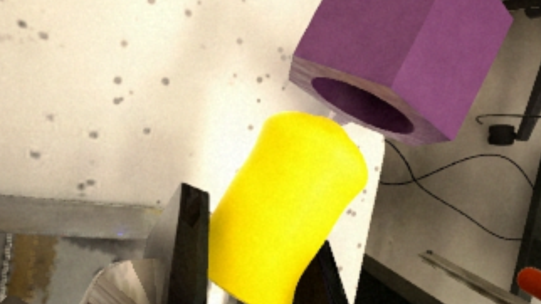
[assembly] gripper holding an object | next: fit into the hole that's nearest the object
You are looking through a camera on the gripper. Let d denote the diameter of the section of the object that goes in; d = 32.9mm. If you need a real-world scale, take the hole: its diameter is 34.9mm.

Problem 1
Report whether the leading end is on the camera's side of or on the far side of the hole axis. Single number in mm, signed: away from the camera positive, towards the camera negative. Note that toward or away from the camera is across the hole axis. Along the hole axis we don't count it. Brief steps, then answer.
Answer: Leading end at (332, 124), hole at (361, 107)
Gap along the axis ≈ 10.9 mm
Pushed straight in, it lands at (350, 90)
Its miss has a component of 9.6 px towards the camera
Scale that way ≈ 0.89 px/mm
Offset = 9.6 / 0.89 = 10.8 mm
Final answer: -10.8
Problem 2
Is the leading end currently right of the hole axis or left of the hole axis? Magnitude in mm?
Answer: left, 5.0 mm
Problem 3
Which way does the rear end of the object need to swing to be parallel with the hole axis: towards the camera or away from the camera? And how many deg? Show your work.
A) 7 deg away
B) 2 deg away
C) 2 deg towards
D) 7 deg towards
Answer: If it were straight, the object would be seen about 80° from end-on
It's seen about 73° from end-on
Its rear end leans 80 - 73 = 7° towards the camera, so its leading end points away from the camera
Final answer: A
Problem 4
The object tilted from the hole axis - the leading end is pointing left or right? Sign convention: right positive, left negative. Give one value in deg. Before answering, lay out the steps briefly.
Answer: Leading end at (332, 124)
30 mm back along its center line: (274, 215)
If it were straight, that would be at (283, 220)
The difference has a component of 9.1 px left
At about 3.69 px/mm, that's 9.1 / 3.69 = 2.5 mm
Its rear end leans asin(2.5 / 30) = 5° that way, so its leading end points right
Final answer: 5
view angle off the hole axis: 76 deg
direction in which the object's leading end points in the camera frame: [0.53, -0.82, 0.19]
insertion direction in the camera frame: [0.46, -0.88, 0.07]
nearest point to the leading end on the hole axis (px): (345, 137)
